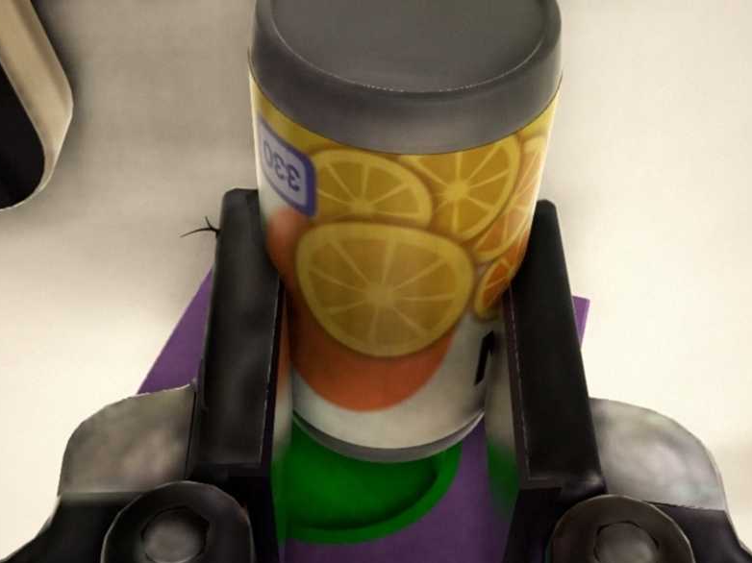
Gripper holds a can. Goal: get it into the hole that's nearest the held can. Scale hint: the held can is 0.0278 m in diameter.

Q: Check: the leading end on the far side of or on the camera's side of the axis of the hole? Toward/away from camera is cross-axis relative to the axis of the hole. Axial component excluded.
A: Far side

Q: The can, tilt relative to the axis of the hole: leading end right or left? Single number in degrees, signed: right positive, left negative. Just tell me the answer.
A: 1

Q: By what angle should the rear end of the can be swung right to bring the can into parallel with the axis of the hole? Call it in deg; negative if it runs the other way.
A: 1

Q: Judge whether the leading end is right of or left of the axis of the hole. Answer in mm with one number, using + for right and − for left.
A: 6

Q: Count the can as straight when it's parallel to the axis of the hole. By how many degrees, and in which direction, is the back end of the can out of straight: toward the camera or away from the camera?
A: 4°, toward the camera
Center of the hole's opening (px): x=334, y=434
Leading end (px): x=385, y=373
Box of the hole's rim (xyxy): [221, 352, 446, 530]
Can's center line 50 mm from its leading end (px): x=409, y=12
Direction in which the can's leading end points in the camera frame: [-0.05, 0.62, 0.78]
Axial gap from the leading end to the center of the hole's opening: 8 mm
